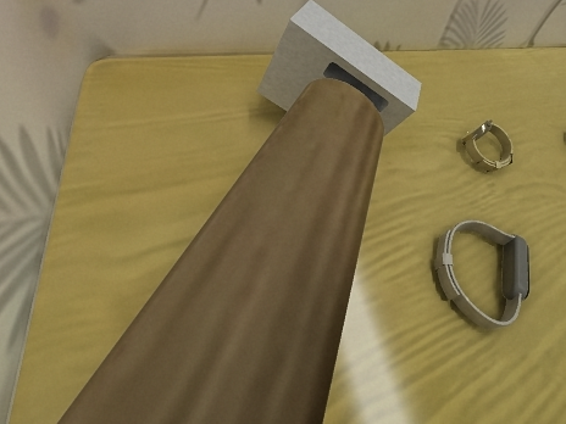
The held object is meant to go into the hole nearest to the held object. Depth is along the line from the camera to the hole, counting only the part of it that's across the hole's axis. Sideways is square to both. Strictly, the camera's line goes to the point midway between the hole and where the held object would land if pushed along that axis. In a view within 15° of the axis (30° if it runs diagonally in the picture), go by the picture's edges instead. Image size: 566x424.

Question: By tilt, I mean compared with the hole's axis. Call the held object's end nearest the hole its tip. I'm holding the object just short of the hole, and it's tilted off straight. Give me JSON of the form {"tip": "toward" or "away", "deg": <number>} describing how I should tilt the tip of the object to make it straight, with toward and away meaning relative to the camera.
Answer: {"tip": "toward", "deg": 9}
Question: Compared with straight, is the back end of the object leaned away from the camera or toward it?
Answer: Toward the camera
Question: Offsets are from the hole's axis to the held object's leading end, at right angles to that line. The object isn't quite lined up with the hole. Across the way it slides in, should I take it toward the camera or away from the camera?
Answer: away
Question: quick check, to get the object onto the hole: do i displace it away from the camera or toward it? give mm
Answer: away from the camera, 15.0 mm
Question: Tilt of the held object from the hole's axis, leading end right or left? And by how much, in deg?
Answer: 1 deg left
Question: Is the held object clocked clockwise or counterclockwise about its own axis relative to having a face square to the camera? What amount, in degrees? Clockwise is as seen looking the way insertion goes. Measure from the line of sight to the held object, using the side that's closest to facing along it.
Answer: 12 deg clockwise
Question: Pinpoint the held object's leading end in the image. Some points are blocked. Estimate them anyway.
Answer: (351, 95)
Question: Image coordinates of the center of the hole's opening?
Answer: (356, 88)
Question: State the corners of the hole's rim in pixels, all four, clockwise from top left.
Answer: (331, 60), (390, 102), (378, 114), (321, 74)
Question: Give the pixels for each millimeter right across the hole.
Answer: 1.4
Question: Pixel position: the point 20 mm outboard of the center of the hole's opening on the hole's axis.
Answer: (348, 105)
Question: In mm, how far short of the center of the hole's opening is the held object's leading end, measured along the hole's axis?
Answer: 26.5 mm
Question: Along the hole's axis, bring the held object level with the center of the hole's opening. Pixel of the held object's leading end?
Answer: (362, 72)
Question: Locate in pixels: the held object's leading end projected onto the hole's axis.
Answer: (345, 112)
